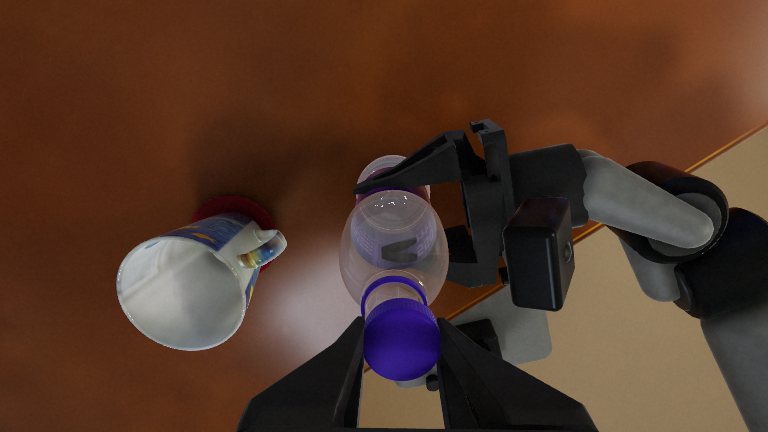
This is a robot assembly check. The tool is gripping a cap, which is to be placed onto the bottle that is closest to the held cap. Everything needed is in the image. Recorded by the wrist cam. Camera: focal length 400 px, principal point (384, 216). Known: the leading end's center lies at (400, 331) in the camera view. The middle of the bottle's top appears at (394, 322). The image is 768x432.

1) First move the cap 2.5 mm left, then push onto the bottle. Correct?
No. Swing the cap's rear end 4.0° farther from the camera, pivoting on its leading end. Then make that move, and guide it straight on.

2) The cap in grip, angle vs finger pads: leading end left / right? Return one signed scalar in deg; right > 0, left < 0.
0.2

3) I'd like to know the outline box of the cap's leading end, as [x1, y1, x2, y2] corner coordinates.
[363, 297, 438, 364]

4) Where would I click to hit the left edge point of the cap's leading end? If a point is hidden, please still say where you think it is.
(363, 332)

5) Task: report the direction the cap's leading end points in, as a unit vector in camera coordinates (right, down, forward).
[0.00, -0.25, 0.97]

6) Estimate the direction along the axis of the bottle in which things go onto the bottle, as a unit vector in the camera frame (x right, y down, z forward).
[0.02, -0.32, 0.95]

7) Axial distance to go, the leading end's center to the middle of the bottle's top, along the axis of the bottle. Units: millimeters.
6.6 mm

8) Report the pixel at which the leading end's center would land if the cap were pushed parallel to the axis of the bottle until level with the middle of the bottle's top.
(400, 322)

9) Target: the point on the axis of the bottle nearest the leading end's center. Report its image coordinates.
(394, 331)

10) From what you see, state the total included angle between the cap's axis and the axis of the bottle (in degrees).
4.1°
